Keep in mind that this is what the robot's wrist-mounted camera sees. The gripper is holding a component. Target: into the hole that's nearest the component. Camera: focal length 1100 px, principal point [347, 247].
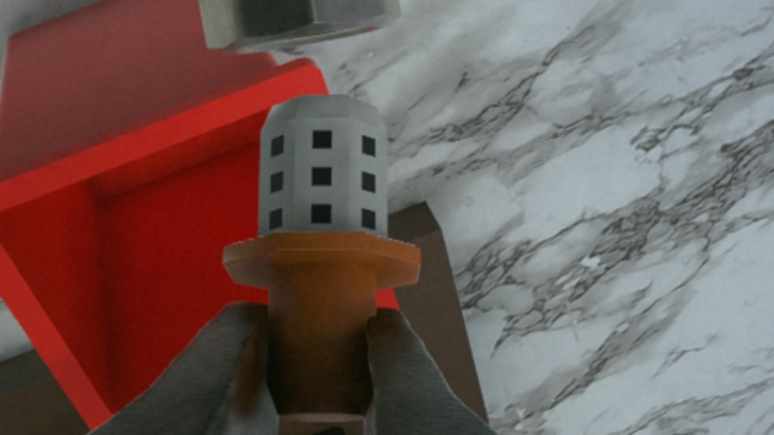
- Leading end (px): [325, 112]
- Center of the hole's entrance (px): [306, 39]
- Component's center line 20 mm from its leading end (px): [323, 252]
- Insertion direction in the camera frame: [-0.17, -0.98, -0.13]
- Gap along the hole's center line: 10.5 mm
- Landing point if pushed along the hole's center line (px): [312, 37]
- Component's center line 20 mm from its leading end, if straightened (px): [349, 253]
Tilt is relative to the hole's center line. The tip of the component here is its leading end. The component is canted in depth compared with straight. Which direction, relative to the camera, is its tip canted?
Away from the camera
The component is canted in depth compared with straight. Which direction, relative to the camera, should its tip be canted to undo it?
Toward the camera
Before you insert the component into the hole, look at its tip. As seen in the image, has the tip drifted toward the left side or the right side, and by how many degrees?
The right side, 10 degrees
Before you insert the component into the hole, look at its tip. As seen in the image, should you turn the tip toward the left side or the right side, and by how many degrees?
The left side, 10 degrees
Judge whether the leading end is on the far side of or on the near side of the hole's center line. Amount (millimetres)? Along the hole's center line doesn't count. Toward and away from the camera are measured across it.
Can't tell exactly from this view: somewhere between 11.0 mm to the near side and 4.0 mm to the far side. A closer look or another angle would help.
